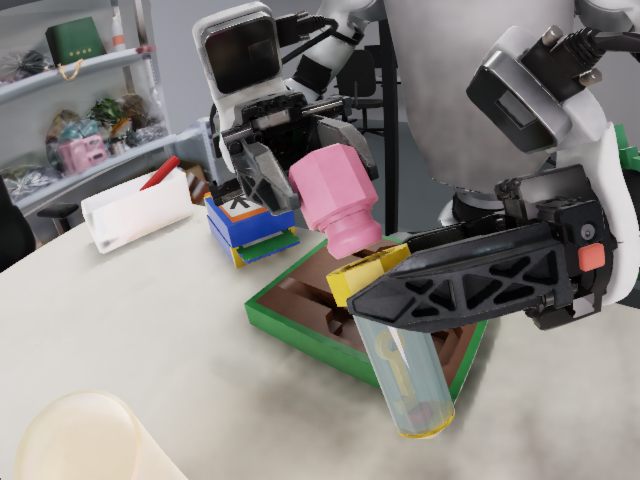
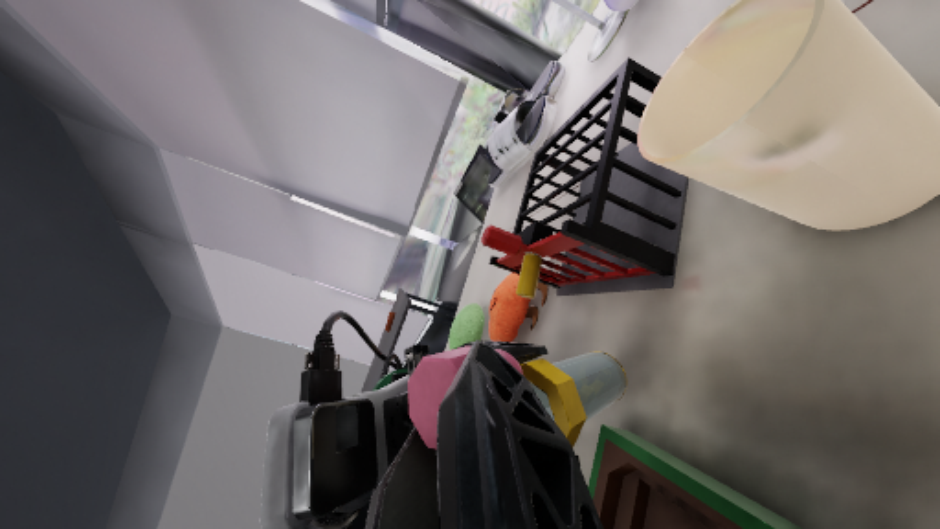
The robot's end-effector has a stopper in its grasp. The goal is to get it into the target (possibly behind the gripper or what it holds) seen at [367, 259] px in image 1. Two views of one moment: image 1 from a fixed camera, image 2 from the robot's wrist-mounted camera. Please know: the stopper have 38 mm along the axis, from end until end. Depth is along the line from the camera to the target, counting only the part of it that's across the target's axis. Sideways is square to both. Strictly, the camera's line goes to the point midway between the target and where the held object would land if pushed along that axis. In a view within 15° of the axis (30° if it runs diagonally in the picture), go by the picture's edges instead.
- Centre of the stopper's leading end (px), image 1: [359, 249]
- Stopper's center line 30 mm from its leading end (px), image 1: [327, 179]
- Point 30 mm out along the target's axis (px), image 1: [341, 193]
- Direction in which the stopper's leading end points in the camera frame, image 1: [0.39, 0.91, -0.12]
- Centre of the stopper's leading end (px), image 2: [503, 375]
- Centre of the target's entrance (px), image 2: [524, 412]
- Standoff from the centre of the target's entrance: 5.5 mm
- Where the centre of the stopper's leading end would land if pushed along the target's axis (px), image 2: [511, 373]
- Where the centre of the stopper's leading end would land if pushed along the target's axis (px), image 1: [364, 263]
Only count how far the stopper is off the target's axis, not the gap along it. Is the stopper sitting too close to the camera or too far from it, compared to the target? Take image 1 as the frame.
Too close
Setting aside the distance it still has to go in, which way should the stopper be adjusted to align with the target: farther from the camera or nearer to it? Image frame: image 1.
Farther
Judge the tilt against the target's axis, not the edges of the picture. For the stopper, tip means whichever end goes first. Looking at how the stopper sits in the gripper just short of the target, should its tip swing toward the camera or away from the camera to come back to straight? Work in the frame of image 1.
Its tip should swing 4.7° away from the camera.
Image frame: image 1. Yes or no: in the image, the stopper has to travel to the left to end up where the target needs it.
No
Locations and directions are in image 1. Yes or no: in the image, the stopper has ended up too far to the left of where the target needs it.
Yes
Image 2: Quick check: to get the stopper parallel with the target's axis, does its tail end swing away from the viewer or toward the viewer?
Away
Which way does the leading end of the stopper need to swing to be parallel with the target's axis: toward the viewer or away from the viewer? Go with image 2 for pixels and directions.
Toward
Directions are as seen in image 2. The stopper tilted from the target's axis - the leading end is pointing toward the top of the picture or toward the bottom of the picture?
Up
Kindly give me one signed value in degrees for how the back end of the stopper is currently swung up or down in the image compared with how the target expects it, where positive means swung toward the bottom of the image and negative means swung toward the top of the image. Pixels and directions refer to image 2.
+4.5°
